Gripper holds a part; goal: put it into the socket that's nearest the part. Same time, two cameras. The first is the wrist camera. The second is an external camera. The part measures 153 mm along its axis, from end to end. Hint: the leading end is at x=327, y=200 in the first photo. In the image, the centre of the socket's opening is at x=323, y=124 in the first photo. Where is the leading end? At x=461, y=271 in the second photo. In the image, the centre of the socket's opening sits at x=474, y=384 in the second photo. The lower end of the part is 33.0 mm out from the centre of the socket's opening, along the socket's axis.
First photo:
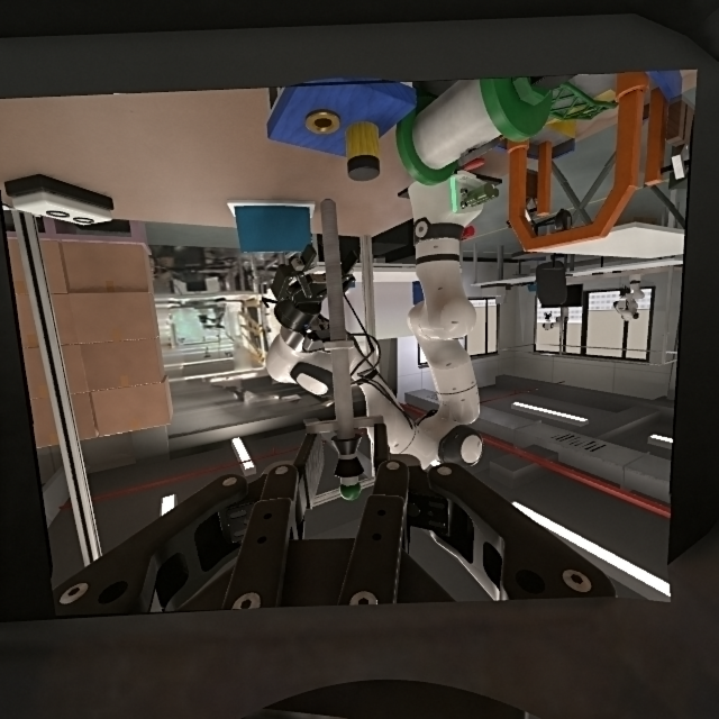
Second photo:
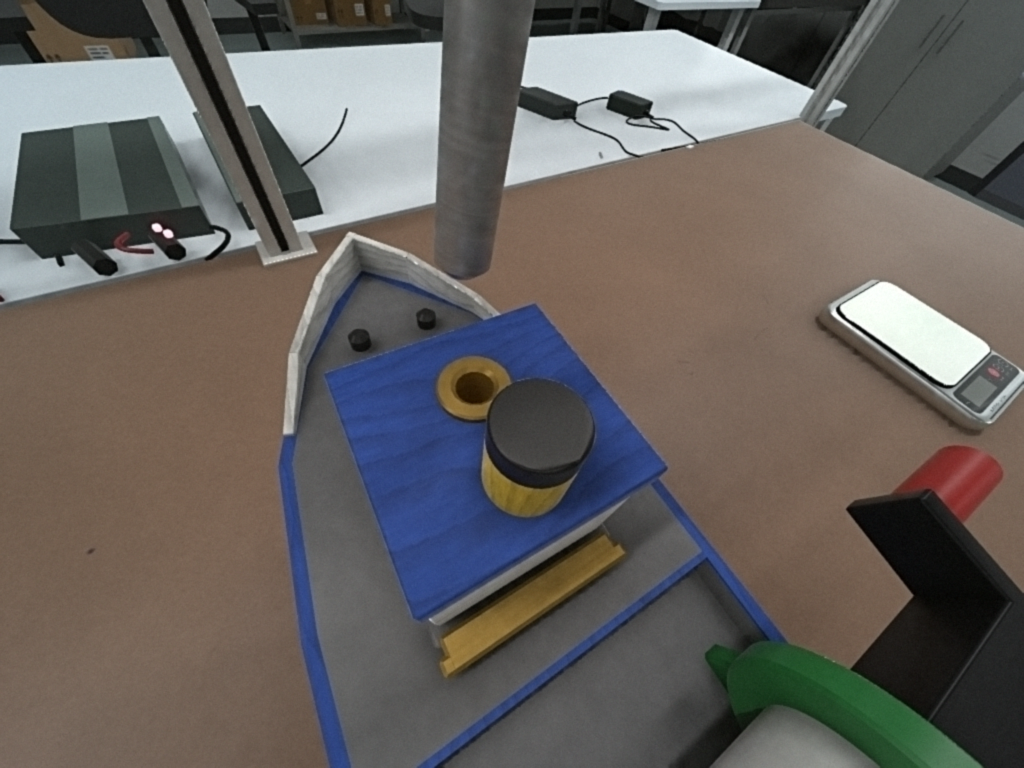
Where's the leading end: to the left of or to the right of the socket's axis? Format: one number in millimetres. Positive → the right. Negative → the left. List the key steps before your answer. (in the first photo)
Leading end at x=327, y=200, socket at x=323, y=124
Gap along the axis ≈ 33.0 mm
Pushed straight in, it lands at x=323, y=129
Its miss has a component of 0.5 px to the left
Scale that way ≈ 2.06 px/mm
Offset = 0.5 / 2.06 = 0.2 mm
Final answer: -0.2
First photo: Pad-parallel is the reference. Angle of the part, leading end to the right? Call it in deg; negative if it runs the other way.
-1
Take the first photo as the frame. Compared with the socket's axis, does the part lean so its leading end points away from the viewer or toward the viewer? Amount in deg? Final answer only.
Away, 8 degrees
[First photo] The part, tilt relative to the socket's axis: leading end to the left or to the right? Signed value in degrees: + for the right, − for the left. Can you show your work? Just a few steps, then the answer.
Leading end at x=327, y=200
50 mm back along its center line: x=335, y=298
If it were straight, that would be at x=334, y=300
The difference has a component of 1.3 px to the right
At about 1.92 px/mm, that's 1.3 / 1.92 = 0.7 mm
Its back end leans asin(0.7 / 50) = 1° that way, so its leading end points to the left
Final answer: -1
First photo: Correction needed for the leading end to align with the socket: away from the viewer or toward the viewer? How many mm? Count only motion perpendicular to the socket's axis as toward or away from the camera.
Toward, 4.1 mm
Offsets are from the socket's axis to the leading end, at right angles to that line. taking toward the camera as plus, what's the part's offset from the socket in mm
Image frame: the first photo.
-4.1 mm
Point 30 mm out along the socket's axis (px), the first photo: x=327, y=191
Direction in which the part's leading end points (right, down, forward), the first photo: [-0.08, -1.00, 0.00]
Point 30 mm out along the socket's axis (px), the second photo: x=479, y=274
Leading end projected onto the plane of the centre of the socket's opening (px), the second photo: x=462, y=396
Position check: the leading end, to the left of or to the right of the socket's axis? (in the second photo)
Left
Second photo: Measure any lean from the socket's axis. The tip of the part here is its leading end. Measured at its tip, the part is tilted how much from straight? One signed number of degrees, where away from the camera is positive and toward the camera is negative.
-6°
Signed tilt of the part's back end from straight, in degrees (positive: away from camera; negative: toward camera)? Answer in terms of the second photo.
+6°
